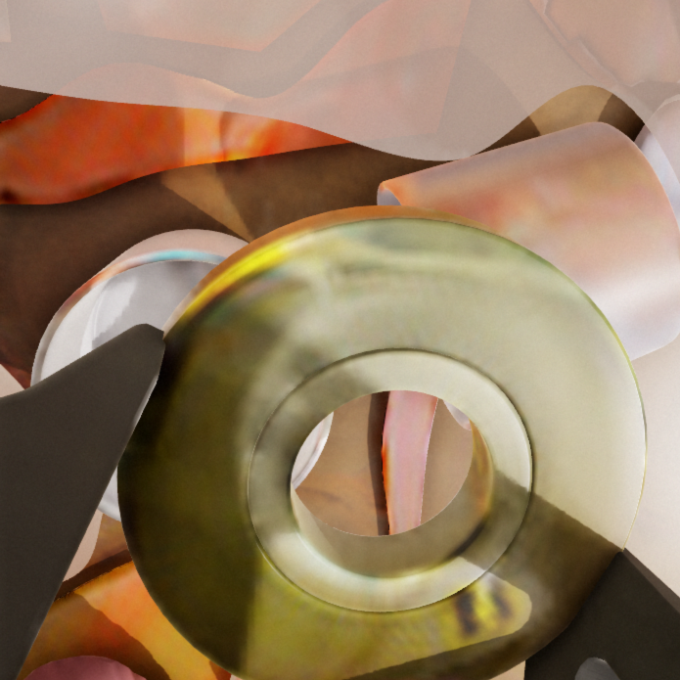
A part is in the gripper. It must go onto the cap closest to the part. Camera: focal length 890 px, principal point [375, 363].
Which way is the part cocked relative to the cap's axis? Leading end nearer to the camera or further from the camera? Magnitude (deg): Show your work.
If it were straight, the part would be seen about 24° from end-on
It's seen about 25° from end-on
Its tail end leans 25 - 24 = 1° further from the camera, so its leading end points nearer to the camera
Final answer: 1 degree nearer

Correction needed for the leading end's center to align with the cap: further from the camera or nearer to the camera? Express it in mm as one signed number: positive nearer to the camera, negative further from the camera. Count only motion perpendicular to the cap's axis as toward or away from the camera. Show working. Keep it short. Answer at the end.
Leading end at [380, 451], cap at [186, 400]
Gap along the axis ≈ 29.3 mm
Pushed straight on, it lands at [350, 377]
Its miss has a component of 4.0 px nearer to the camera
Scale that way ≈ 6.46 px/mm
Offset = 4.0 / 6.46 = 0.6 mm
Final answer: -0.6

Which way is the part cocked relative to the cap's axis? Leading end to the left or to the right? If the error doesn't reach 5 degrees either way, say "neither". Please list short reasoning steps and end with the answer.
Leading end at [380, 451]
10 mm back along its center line: [394, 488]
If it were straight, that would be at [394, 485]
The difference has a component of 1.0 px to the left
At about 9.28 px/mm, that's 1.0 / 9.28 = 0.1 mm
Its tail end leans asin(0.1 / 10) = 1° that way, so its leading end points to the right
Final answer: neither

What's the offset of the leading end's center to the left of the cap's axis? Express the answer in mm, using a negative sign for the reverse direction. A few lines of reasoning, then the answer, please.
Leading end at [380, 451], cap at [186, 400]
Gap along the axis ≈ 29.3 mm
Pushed straight on, it lands at [350, 377]
Its miss has a component of 165.3 px to the right
Scale that way ≈ 6.84 px/mm
Offset = 165.3 / 6.84 = 24.2 mm
Final answer: -24.2
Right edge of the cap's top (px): [336, 383]
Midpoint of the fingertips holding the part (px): [369, 476]
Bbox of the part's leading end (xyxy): [127, 204, 614, 659]
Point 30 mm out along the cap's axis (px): [172, 484]
